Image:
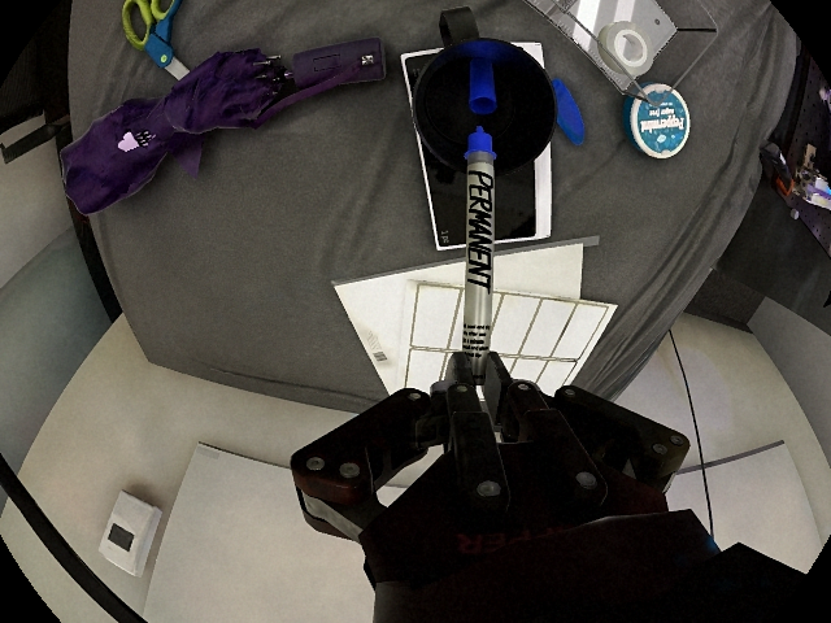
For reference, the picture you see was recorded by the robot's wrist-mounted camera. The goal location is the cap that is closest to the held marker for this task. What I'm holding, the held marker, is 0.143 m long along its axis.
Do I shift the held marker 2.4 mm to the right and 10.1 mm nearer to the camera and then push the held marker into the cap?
No. That move goes the wrong way. Tilt the held marker's rear end 11° nearer to the camera, pivoting on its leading end. Move the held marker 2.4 mm to the right and 10.1 mm further from the camera. Then slide it straight in.
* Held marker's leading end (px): (479, 126)
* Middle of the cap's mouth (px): (483, 105)
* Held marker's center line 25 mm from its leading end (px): (480, 164)
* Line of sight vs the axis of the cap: 45°
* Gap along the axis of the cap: 28.2 mm
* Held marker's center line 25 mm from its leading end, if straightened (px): (480, 160)
